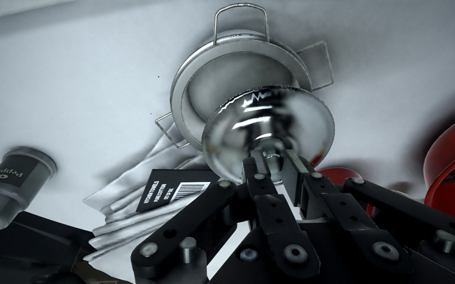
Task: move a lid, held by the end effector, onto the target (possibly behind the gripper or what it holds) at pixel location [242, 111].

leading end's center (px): (267, 144)
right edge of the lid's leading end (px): (334, 131)
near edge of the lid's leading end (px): (257, 86)
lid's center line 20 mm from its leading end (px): (272, 163)
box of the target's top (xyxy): [171, 40, 312, 161]
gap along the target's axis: 11 mm
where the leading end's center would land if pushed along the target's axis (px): (265, 135)
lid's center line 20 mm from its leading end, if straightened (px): (272, 164)
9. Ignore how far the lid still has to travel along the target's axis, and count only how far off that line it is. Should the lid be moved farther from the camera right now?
No
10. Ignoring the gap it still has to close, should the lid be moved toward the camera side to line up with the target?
Yes
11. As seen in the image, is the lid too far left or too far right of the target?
Too far right
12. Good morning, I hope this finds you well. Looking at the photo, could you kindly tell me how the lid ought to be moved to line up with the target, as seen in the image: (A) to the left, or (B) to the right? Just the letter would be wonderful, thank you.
A
